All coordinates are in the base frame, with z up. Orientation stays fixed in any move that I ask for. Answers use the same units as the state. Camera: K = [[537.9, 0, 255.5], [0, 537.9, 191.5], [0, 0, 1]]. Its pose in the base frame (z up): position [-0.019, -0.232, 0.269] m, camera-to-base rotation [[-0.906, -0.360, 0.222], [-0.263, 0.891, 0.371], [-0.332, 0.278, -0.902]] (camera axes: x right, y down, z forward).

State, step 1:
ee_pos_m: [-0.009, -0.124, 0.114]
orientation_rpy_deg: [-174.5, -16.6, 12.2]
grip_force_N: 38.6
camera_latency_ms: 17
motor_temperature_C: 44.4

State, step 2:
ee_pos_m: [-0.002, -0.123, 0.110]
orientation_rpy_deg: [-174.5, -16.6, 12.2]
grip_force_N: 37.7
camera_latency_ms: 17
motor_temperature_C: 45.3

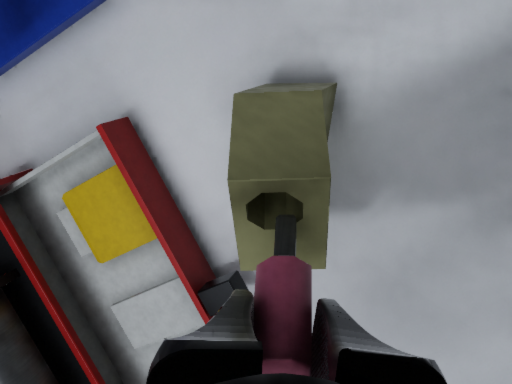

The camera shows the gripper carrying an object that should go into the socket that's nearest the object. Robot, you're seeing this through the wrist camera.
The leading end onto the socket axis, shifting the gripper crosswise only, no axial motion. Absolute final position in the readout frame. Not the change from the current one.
[0.003, -0.125, 0.114]
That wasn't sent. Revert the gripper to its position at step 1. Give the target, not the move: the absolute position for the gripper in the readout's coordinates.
[-0.009, -0.124, 0.114]
